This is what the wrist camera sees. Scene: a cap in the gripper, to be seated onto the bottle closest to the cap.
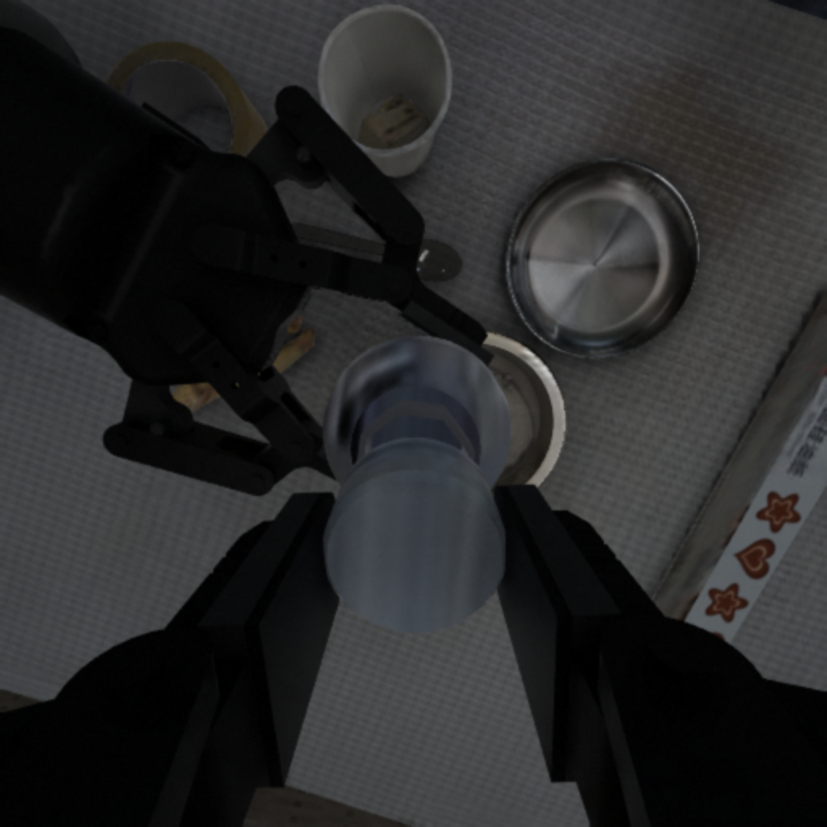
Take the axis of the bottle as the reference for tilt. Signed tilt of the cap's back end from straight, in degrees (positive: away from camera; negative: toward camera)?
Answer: +7°
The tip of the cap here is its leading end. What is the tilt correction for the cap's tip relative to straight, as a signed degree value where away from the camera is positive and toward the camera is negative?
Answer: +7°
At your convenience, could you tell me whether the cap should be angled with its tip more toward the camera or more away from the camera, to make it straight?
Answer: Away
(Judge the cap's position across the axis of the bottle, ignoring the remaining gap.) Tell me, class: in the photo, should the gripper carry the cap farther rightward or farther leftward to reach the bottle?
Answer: It should carry it farther leftward.
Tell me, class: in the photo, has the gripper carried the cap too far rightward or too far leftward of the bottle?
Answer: It has carried it too far rightward.
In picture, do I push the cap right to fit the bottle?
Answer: No
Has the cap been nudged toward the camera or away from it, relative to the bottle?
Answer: Away from it
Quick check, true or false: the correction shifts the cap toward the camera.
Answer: True
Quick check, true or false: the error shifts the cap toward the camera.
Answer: False
